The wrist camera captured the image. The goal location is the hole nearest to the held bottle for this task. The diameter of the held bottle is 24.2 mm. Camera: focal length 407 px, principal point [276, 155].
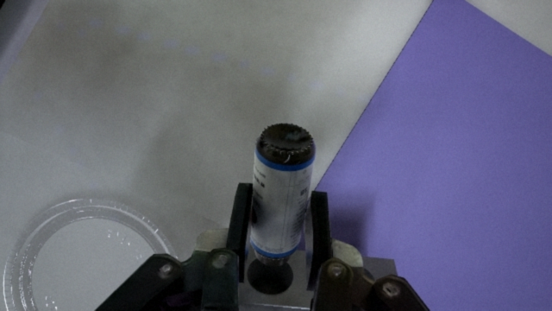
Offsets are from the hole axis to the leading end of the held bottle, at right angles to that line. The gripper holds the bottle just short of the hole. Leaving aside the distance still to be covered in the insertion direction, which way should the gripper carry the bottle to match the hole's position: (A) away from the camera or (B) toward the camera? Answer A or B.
A
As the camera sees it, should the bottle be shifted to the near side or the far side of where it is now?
the far side
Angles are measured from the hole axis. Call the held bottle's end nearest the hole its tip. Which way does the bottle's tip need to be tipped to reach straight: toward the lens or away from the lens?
Toward the lens, by 2.0°.
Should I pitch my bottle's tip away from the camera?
No.
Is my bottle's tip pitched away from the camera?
Yes.
